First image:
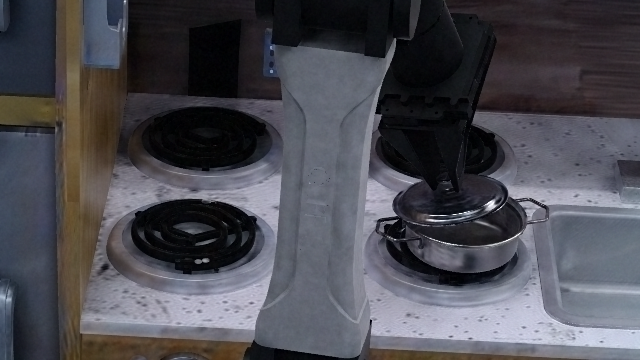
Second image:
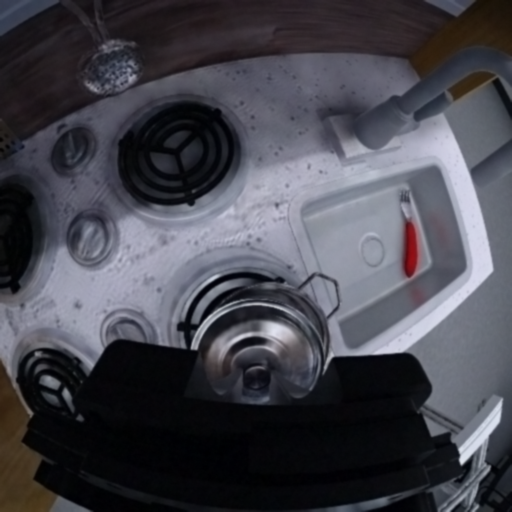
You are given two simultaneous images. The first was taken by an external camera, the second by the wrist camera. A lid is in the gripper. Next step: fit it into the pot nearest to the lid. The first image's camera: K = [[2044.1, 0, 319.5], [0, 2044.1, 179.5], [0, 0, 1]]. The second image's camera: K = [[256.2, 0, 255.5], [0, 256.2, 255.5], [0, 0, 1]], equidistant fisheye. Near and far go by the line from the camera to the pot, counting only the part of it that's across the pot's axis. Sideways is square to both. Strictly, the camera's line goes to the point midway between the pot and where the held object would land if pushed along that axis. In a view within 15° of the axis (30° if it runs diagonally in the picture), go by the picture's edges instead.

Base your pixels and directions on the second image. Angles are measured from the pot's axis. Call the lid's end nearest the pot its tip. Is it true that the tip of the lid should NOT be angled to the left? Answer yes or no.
no
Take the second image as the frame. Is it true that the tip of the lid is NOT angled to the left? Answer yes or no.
yes
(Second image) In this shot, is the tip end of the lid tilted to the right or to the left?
It's tilted to the right.
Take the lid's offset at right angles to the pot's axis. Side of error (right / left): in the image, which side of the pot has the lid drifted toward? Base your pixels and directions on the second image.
Left
